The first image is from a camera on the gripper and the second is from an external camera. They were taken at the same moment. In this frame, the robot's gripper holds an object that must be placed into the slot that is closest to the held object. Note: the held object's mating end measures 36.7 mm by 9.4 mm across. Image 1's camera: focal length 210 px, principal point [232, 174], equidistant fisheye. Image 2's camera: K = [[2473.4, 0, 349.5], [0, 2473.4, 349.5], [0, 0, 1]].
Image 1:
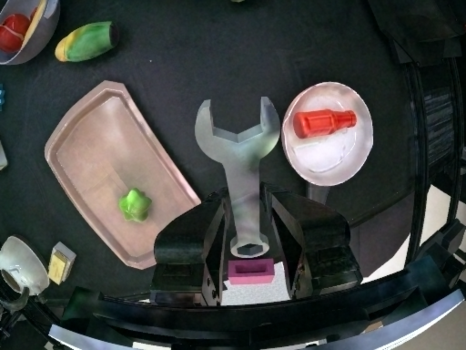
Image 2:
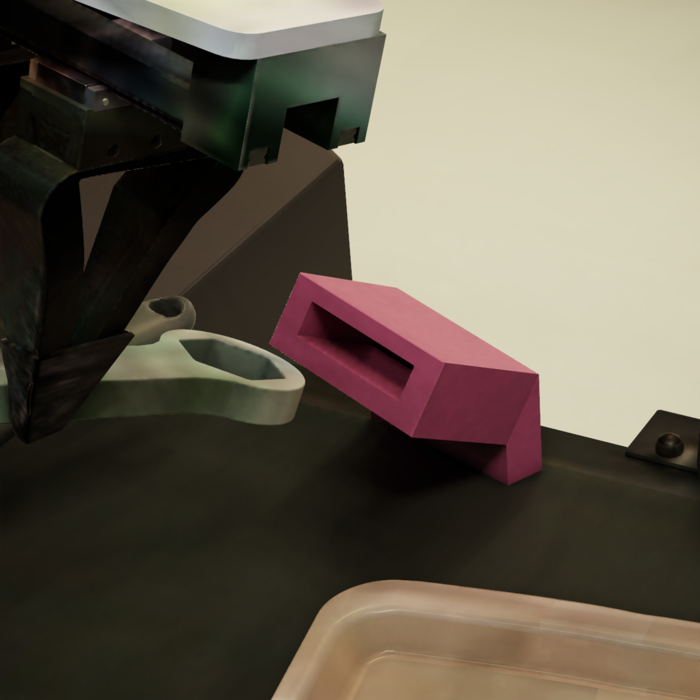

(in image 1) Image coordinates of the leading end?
[250, 253]
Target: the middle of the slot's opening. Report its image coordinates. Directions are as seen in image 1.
[251, 268]
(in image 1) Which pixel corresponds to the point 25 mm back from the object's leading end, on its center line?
[249, 242]
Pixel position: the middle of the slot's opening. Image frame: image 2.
[354, 350]
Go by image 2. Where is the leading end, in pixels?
[275, 374]
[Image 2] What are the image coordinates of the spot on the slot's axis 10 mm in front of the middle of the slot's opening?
[330, 347]
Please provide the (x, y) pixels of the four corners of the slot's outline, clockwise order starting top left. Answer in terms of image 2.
[311, 301], [414, 365], [398, 401], [296, 336]
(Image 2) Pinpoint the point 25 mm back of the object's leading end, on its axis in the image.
[209, 377]
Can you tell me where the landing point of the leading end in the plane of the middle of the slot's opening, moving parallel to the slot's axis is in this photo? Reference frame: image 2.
[342, 382]
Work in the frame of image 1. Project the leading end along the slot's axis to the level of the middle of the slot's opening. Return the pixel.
[250, 261]
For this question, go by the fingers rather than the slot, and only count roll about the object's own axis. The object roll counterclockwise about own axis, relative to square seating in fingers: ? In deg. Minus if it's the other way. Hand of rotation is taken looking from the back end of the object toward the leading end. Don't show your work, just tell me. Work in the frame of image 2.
1
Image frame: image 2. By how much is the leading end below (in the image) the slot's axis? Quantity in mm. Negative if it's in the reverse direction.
8
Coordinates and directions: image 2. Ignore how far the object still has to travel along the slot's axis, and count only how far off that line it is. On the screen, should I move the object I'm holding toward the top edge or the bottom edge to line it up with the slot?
top
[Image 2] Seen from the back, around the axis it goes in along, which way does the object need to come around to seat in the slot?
Clockwise
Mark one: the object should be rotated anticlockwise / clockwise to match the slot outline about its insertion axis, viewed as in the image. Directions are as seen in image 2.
clockwise
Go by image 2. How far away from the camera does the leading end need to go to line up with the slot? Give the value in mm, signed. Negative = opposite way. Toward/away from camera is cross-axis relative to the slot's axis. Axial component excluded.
-3
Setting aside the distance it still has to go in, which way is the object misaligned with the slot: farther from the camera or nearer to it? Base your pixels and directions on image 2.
Farther
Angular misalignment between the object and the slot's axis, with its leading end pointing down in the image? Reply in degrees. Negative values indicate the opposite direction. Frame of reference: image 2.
-5
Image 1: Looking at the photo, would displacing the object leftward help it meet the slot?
No
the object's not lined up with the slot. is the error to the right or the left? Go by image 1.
to the left
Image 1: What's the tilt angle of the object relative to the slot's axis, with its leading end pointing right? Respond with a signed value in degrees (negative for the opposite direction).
2
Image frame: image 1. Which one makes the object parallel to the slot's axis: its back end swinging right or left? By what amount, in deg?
2 degrees right
